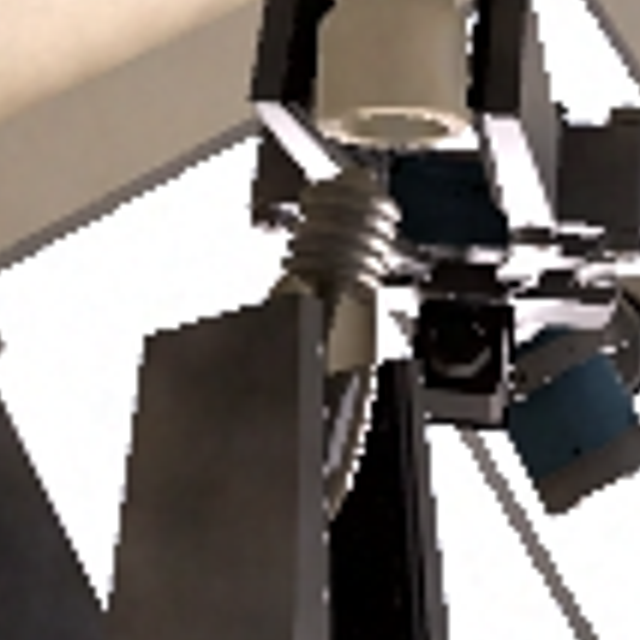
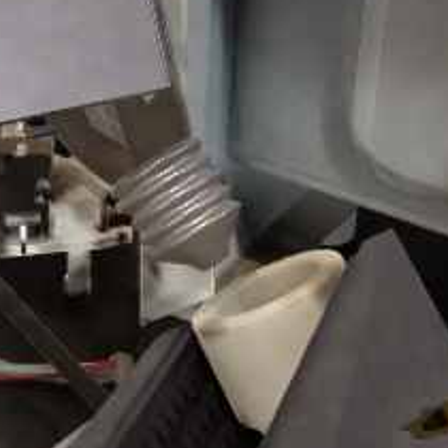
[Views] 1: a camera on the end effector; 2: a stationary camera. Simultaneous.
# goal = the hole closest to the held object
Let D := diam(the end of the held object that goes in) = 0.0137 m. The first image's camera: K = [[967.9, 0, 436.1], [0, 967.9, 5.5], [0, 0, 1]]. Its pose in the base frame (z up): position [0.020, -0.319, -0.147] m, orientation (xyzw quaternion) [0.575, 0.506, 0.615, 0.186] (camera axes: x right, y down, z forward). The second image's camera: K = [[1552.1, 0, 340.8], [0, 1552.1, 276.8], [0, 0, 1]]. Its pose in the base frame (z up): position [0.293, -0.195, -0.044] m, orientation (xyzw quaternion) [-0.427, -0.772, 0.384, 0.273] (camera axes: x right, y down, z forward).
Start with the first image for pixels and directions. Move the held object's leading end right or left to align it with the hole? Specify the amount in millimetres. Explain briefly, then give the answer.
Leading end at [360, 168], hole at [392, 129]
Gap along the axis ≈ 5.1 mm
Pushed straight in, it lands at [361, 131]
Its miss has a component of 30.3 px left
Scale that way ≈ 7.24 px/mm
Offset = 30.3 / 7.24 = 4.2 mm
=> 4.2 mm right

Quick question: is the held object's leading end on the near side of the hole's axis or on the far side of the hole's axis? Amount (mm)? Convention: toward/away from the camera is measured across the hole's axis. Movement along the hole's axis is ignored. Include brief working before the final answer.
The first image: leading end at [360, 168], hole at [392, 129]
The second image: leading end at [217, 265], hole at [265, 286]
Let g be the gap along the axis, d the offset away from the first image's camera, and s the offset to the right in the first image
s ≈ -4.2 mm
In the first image it looks 5.4 mm out along the axis: 0.97 g + 0.25 d = 5.4
In the second image it looks -4.4 mm across the axis (right is positive): -0.5 d + 0.87 s = -4.4
Solving: g = 5.2 mm, d = 1.5 mm
=> 1.5 mm to the far side

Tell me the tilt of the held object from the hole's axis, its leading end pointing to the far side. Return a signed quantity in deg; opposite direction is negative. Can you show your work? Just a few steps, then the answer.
If it were straight, the held object would be seen about 78° from end-on
It's seen about 71° from end-on
Its back end leans 78 - 71 = 7° to the near side, so its leading end points to the far side
=> 7

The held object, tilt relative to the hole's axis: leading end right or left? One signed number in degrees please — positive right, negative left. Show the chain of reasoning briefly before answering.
Leading end at [360, 168]
10 mm back along its center line: [341, 238]
If it were straight, that would be at [357, 242]
The difference has a component of 16.0 px left
At about 7.56 px/mm, that's 16.0 / 7.56 = 2.1 mm
Its back end leans asin(2.1 / 10) = 12° that way, so its leading end points right
=> 12
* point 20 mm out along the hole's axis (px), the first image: [388, 279]
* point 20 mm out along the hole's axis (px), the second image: [200, 148]
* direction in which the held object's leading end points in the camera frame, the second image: [0.53, 0.85, 0.06]
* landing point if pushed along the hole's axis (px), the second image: [233, 299]

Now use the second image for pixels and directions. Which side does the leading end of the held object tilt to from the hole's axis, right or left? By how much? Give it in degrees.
7 degrees right

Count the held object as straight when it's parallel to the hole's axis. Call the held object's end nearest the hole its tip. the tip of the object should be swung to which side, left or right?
left
